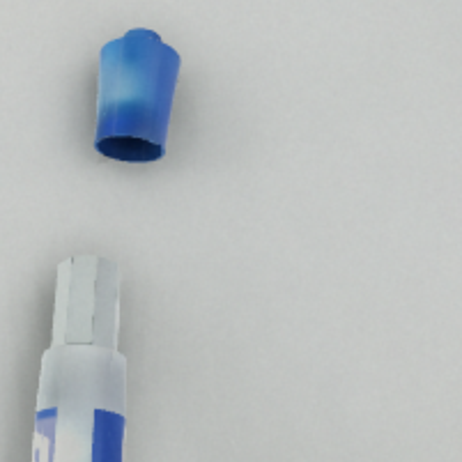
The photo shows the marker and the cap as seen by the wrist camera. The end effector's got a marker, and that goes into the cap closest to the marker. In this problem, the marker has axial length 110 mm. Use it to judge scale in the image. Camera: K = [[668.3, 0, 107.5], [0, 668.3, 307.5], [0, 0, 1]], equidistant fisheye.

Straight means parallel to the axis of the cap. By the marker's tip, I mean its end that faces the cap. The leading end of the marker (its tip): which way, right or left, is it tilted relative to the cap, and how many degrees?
Left, 3°

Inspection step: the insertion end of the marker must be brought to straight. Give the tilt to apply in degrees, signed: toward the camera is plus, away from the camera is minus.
14°

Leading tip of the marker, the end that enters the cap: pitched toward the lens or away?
Away

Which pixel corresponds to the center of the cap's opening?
x=129, y=149

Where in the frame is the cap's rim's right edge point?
x=161, y=153

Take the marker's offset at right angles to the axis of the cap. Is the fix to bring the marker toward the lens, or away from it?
Away from the lens, 3.3 mm.

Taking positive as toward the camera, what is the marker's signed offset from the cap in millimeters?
+3.3 mm

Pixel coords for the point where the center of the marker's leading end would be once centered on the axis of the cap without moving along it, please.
x=114, y=275

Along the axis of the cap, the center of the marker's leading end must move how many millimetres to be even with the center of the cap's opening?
28.4 mm

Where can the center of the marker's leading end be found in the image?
x=89, y=269

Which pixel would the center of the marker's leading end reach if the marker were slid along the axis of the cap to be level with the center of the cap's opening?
x=106, y=140
